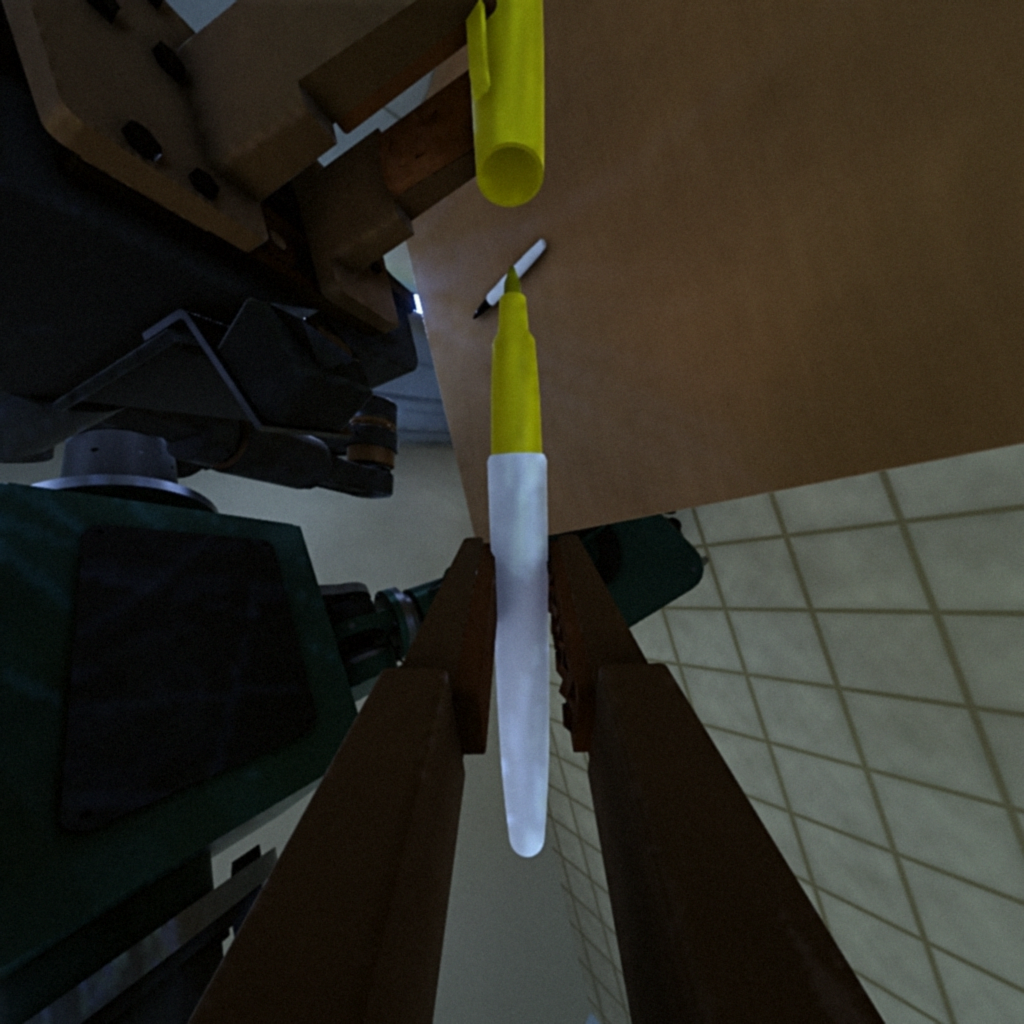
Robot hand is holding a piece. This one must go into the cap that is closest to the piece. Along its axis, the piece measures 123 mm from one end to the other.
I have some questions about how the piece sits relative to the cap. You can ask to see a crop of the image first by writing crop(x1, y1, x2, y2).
crop(320, 0, 740, 420)
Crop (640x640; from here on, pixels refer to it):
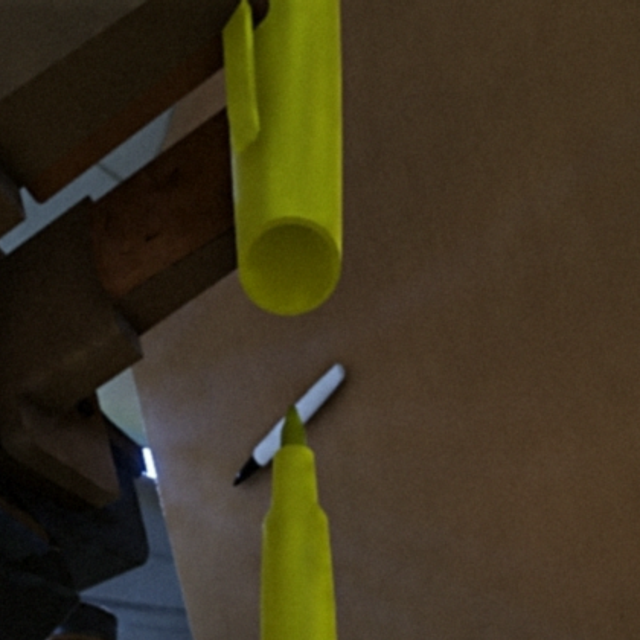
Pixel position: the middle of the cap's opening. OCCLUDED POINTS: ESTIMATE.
[289, 271]
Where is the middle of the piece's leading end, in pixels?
[292, 407]
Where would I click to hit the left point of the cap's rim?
[244, 273]
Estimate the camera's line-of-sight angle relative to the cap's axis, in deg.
50.3
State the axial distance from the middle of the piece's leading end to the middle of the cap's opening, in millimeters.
17.7
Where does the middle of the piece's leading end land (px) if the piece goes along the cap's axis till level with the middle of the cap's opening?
[287, 246]
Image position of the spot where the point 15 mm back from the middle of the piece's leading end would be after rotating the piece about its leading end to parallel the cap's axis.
[295, 533]
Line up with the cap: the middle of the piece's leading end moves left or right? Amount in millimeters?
0.2 mm right
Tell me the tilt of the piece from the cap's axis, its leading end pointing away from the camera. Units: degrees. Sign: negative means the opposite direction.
+3.3
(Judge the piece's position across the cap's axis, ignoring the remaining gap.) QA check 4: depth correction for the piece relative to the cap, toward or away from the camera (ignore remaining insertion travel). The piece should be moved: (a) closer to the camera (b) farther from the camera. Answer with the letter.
b
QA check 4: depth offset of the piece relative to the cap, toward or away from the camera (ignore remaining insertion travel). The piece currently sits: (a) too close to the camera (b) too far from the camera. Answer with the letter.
a
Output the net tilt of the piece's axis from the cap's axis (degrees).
3.3
